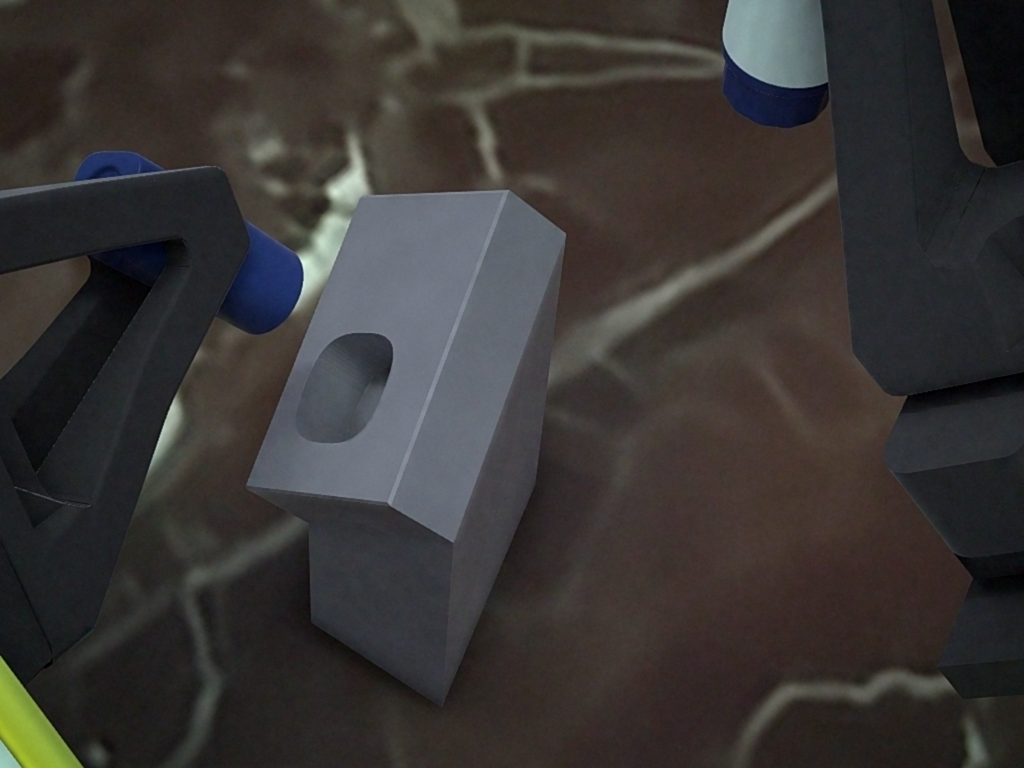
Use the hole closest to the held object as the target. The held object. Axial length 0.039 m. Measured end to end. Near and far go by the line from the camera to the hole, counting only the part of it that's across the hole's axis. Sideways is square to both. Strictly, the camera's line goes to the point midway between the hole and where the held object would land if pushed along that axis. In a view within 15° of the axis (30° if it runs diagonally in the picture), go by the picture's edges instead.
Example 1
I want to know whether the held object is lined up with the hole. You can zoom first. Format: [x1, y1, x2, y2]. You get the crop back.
[220, 220, 540, 540]
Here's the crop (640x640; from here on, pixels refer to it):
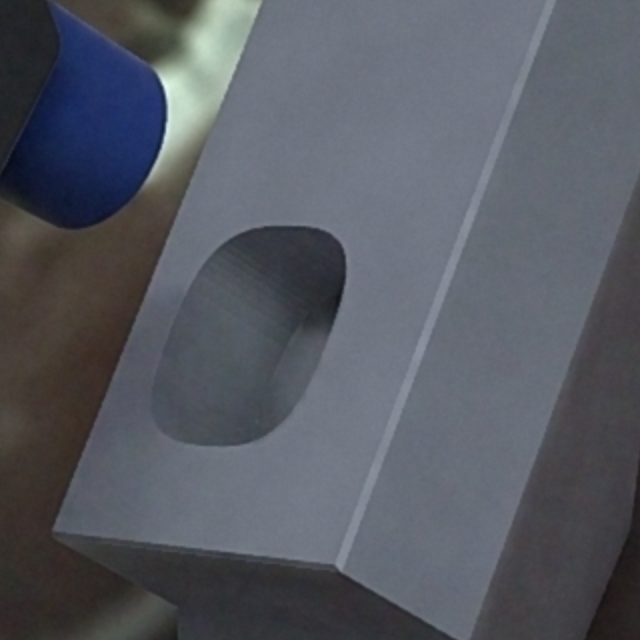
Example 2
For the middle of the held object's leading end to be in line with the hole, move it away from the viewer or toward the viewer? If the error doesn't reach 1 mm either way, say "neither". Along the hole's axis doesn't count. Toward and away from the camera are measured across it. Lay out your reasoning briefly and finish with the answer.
Leading end at (99, 143), hole at (247, 334)
Gap along the axis ≈ 24.9 mm
Pushed straight in, it lands at (298, 272)
Its miss has a component of 9.9 px toward the viewer
Scale that way ≈ 6.77 px/mm
Offset = 9.9 / 6.77 = 1.5 mm
=> Away
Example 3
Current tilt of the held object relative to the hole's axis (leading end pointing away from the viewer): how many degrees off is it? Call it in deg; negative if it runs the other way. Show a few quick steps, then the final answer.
If it were straight, the held object would be seen about 57° from end-on
It's seen about 50° from end-on
Its back end leans 57 - 50 = 7° toward the viewer, so its leading end points away from the viewer
=> 7
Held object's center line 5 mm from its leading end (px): (58, 121)
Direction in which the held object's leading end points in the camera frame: [0.60, 0.34, 0.73]
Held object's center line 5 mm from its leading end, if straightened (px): (56, 116)
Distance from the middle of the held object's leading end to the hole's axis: 7.2 mm
